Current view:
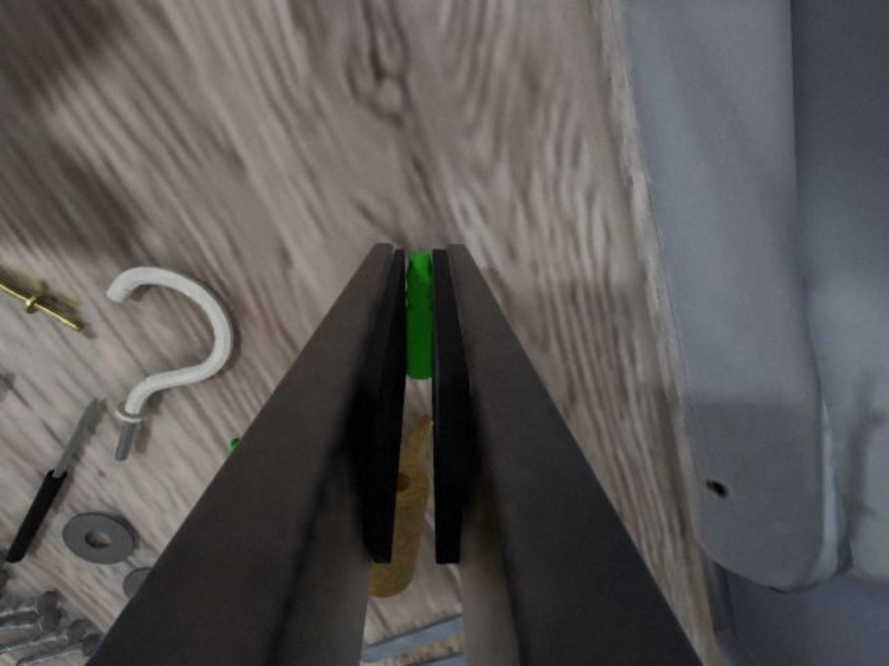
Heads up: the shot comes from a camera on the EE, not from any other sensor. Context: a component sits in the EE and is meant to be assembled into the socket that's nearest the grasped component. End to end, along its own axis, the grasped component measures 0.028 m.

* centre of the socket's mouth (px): [396, 481]
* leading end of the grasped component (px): [420, 372]
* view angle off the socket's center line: 49°
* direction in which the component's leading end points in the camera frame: [-0.02, 0.91, 0.41]
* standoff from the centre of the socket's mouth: 32.0 mm
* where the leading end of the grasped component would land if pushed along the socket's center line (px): [402, 481]
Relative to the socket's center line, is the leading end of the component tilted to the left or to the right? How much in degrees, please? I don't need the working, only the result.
right, 9°
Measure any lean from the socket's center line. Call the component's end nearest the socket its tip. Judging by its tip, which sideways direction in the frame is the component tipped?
Right
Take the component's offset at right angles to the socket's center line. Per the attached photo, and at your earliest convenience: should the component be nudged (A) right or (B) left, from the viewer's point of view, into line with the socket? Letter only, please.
B
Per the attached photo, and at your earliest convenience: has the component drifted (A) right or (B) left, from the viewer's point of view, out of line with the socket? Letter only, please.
A
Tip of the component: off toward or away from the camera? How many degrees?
Away, 4°
